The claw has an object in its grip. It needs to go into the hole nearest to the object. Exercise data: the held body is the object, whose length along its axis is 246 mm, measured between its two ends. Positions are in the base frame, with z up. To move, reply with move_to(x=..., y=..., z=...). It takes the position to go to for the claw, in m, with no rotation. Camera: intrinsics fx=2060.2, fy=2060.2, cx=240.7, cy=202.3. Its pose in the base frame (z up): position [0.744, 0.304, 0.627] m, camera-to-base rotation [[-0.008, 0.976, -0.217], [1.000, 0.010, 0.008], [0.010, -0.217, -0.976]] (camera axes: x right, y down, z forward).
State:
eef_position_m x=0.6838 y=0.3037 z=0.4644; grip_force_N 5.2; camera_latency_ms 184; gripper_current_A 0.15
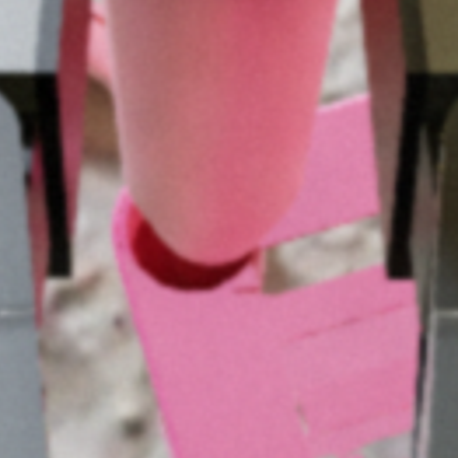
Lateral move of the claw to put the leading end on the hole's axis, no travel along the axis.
move_to(x=0.6805, y=0.3003, z=0.4644)

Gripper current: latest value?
0.15 A

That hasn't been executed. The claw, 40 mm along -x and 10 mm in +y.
move_to(x=0.6438, y=0.3137, z=0.4644)
